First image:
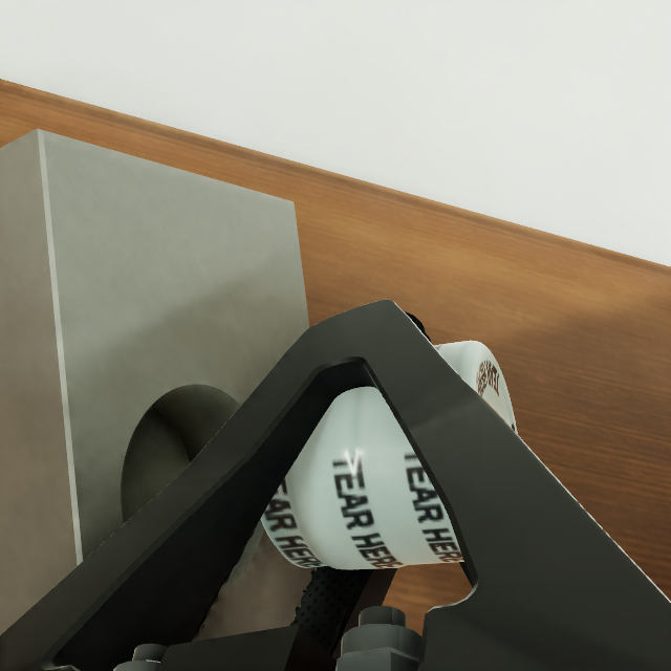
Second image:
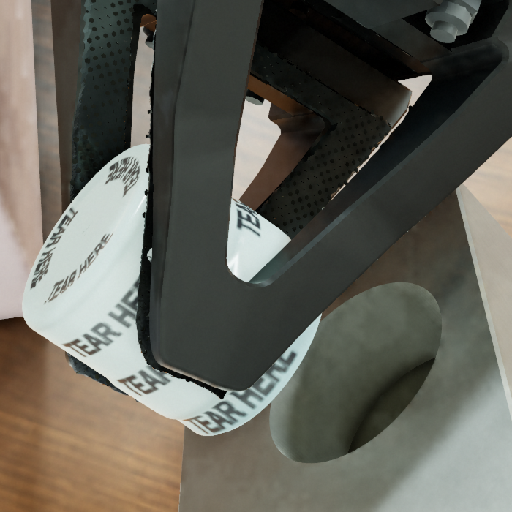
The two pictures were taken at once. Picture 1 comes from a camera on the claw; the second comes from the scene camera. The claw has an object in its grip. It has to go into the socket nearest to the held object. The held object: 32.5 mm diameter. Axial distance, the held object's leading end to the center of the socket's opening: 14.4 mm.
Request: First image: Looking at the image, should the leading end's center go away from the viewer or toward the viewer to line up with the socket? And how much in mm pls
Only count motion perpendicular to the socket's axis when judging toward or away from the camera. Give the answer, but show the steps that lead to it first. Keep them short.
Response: The first image: leading end at (299, 465), socket at (204, 487)
The second image: leading end at (257, 345), socket at (352, 368)
Let g be the gap along the axis, d the offset away from the first image's camera, and s the offset downward in the first image
s ≈ -2.5 mm
In the first image it looks 15.2 mm out along the axis: 0.72 g + 0.7 d + 0.01 s = 15.2
In the second image it looks 7.3 mm across the axis (down is positive): 0.84 d - 0.54 s = 7.3
Solving: g = 14.3 mm, d = 7.1 mm
Answer: toward, 7.1 mm
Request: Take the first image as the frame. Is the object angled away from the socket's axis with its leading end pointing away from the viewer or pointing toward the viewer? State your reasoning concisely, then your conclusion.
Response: Leading end at (299, 465)
10 mm back along its center line: (355, 459)
If it were straight, that would be at (351, 461)
The difference has a component of 4.6 px away from the viewer
At about 3.44 px/mm, that's 4.6 / 3.44 = 1.3 mm
Its back end leans asin(1.3 / 10) = 7° that way, so its leading end points toward the viewer
Answer: toward
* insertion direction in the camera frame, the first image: [-0.83, 0.16, 0.53]
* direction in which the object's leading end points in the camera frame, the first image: [-0.90, 0.16, 0.41]
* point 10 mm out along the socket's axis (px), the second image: (312, 331)
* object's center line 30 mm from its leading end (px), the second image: (99, 239)
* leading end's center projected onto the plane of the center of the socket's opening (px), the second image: (316, 398)
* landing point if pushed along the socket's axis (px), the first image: (232, 470)
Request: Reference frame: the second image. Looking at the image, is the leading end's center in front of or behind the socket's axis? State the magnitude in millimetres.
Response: behind, 1.9 mm
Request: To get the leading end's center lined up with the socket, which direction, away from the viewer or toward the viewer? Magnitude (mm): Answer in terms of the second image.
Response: toward, 1.9 mm
